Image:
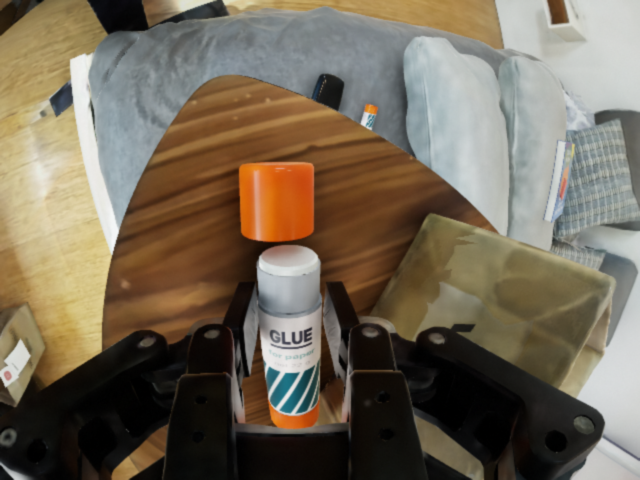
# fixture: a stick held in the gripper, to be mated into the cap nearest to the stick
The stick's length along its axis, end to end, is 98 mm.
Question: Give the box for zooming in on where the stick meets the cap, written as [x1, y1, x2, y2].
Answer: [150, 160, 460, 470]
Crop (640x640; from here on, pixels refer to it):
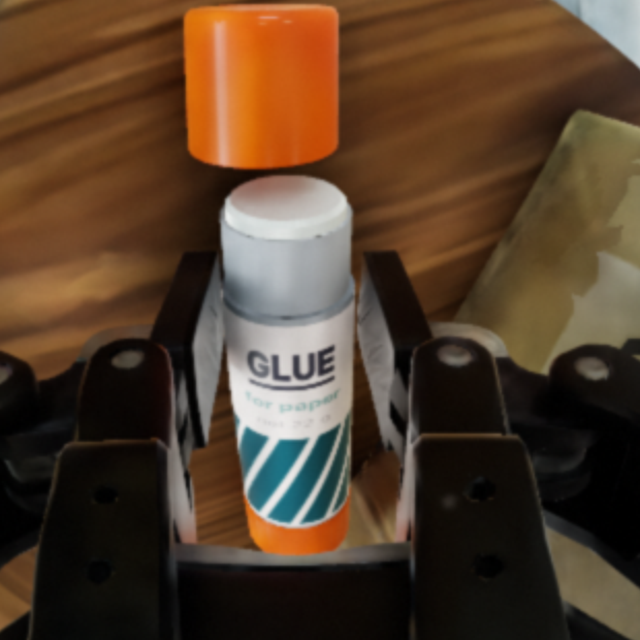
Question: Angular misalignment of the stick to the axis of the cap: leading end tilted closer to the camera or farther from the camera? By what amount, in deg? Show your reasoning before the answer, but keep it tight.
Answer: Leading end at (285, 195)
50 mm back along its center line: (292, 400)
If it were straight, that would be at (293, 408)
The difference has a component of 7.9 px farther from the camera
At about 2.83 px/mm, that's 7.9 / 2.83 = 2.8 mm
Its tail end leans asin(2.8 / 50) = 3° that way, so its leading end points closer to the camera
Answer: Closer, 3°
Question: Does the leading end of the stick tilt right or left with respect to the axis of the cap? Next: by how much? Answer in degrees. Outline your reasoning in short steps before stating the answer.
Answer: Leading end at (285, 195)
50 mm back along its center line: (292, 400)
If it were straight, that would be at (293, 408)
The difference has a component of 0.1 px right
At about 4.53 px/mm, that's 0.1 / 4.53 = 0.0 mm
Its tail end leans asin(0.0 / 50) = 0° that way
Answer: 0°
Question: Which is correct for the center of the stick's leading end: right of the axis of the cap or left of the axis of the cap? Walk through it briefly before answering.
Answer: Leading end at (285, 195), cap at (263, 145)
Gap along the axis ≈ 8.7 mm
Pushed straight in, it lands at (284, 149)
Its miss has a component of 21.0 px right
Scale that way ≈ 5.54 px/mm
Offset = 21.0 / 5.54 = 3.8 mm
Answer: Right
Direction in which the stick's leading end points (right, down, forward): [0.02, -0.94, -0.35]
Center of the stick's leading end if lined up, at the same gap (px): (264, 190)
